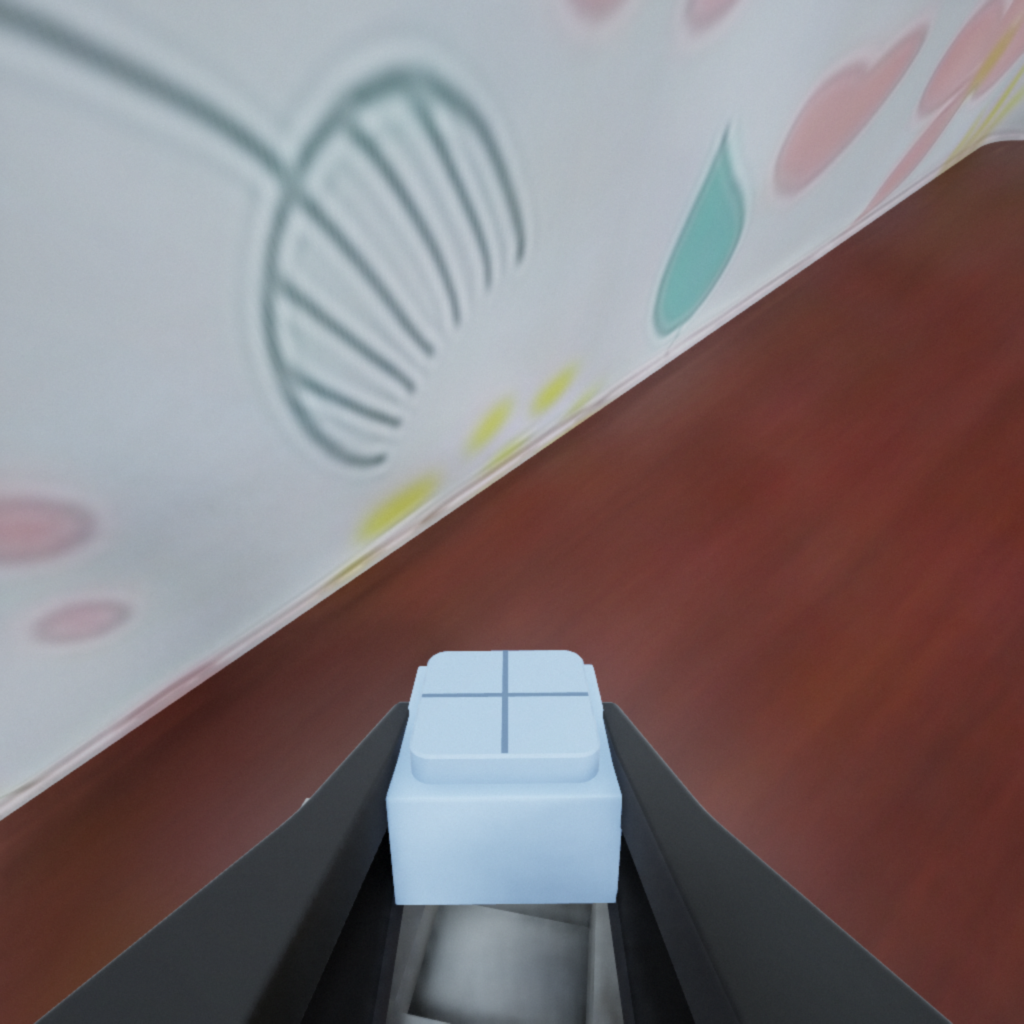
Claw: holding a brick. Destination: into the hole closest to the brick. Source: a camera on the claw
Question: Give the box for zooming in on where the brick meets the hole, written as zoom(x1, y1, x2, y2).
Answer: zoom(210, 524, 710, 1024)
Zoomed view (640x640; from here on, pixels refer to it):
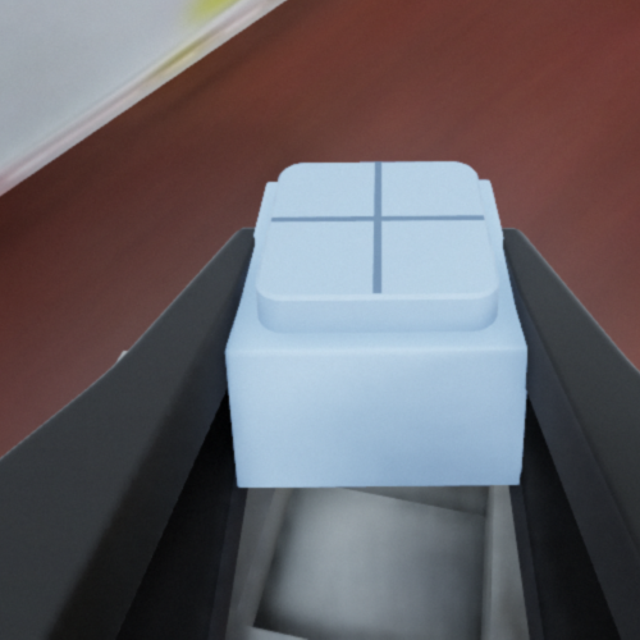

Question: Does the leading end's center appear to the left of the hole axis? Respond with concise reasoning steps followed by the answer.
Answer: Leading end at (379, 374), hole at (379, 526)
Gap along the axis ≈ 29.7 mm
Pushed straight in, it lands at (365, 539)
Its miss has a component of 12.7 px to the left
Scale that way ≈ 6.96 px/mm
Offset = 12.7 / 6.96 = 1.8 mm
=> Yes

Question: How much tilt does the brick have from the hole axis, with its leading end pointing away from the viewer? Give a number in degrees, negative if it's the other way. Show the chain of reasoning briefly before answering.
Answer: If it were straight, the brick would be seen about 45° from end-on
It's seen about 44° from end-on
Its rear end leans 45 - 44 = 1° toward the viewer, so its leading end points away from the viewer
=> 1

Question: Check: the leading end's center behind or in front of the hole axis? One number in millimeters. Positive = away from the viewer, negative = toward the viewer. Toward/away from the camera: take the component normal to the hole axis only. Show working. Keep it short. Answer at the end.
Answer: Leading end at (379, 374), hole at (379, 526)
Gap along the axis ≈ 29.7 mm
Pushed straight in, it lands at (365, 539)
Its miss has a component of 14.3 px toward the viewer
Scale that way ≈ 6.83 px/mm
Offset = 14.3 / 6.83 = 2.1 mm
=> -2.1

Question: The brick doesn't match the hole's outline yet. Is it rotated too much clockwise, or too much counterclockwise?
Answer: It's rotated too much counterclockwise.

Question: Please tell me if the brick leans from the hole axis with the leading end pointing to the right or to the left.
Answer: Right

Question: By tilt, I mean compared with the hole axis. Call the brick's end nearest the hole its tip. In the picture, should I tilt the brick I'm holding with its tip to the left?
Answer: Yes

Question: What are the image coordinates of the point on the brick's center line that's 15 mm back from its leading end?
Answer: (378, 280)

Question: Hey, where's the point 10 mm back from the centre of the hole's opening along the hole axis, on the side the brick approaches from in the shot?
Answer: (384, 475)

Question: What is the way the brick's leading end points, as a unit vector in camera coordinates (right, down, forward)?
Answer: [0.01, 0.95, 0.32]

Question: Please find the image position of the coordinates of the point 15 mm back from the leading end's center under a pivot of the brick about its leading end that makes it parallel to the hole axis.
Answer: (387, 279)

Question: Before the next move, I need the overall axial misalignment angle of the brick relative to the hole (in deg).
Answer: 4°
